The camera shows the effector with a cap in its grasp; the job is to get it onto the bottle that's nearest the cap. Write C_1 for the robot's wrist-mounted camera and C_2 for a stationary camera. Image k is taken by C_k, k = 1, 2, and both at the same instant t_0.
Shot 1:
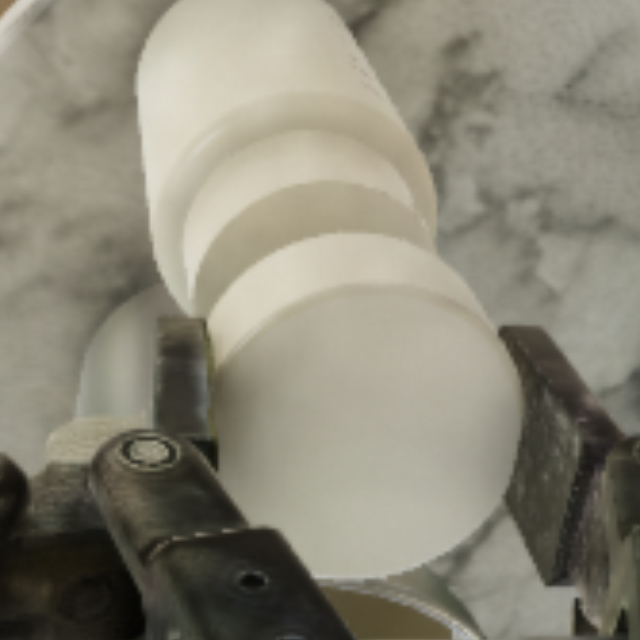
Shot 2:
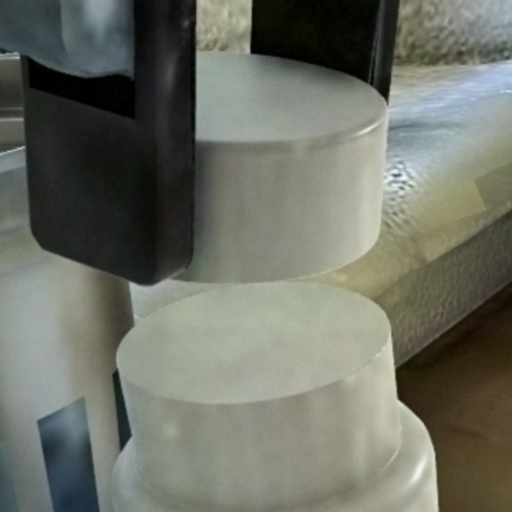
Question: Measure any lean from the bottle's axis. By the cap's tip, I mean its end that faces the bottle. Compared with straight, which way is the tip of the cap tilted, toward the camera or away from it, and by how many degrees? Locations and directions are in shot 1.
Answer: Away from the camera, 9°
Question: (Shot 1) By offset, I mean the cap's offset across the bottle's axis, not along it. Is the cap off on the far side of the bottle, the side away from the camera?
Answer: Yes
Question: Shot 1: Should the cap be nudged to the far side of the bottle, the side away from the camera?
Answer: No
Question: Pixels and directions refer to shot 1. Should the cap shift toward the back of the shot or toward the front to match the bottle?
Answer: Toward the front
